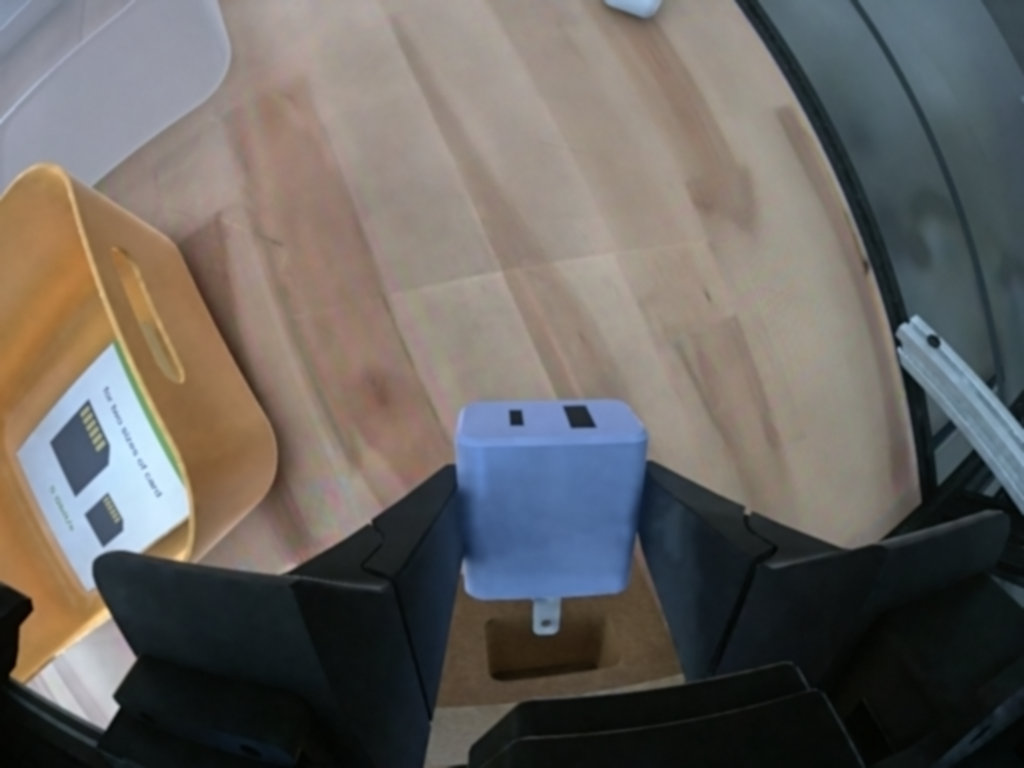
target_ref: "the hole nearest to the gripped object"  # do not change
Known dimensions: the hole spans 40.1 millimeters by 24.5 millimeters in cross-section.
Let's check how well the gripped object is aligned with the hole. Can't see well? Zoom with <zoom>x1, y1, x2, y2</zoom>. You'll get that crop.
<zoom>350, 308, 810, 768</zoom>
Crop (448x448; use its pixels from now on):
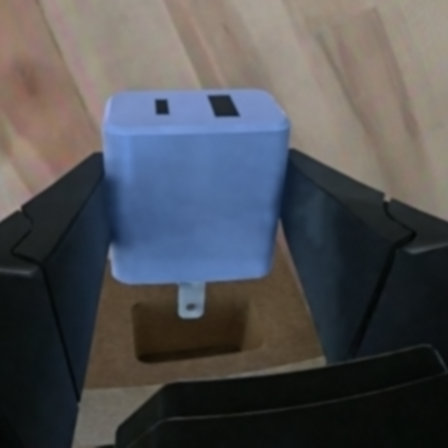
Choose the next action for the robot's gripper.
Swing the gripped object's back end 7° towards the camera, pivoting on its leading end. Roll it 4° counterclockwise, as seen from its back end. Move the gripped object 2.6 mm right and 5.7 mm away from the camera. Then slide it straight in.
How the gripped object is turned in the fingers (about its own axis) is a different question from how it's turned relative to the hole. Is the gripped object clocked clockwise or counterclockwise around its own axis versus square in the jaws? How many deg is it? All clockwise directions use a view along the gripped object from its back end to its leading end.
1° counterclockwise
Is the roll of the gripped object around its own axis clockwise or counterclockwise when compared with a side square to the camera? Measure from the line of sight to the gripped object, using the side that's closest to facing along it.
Counterclockwise
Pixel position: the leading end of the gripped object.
[188, 299]
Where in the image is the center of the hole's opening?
[196, 325]
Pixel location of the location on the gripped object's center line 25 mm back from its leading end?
[191, 226]
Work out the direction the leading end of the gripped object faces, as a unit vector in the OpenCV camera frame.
[0.01, 0.95, 0.30]
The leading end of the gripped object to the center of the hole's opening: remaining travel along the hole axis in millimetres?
20.9 mm
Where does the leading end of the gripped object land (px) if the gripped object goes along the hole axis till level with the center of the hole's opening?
[186, 340]
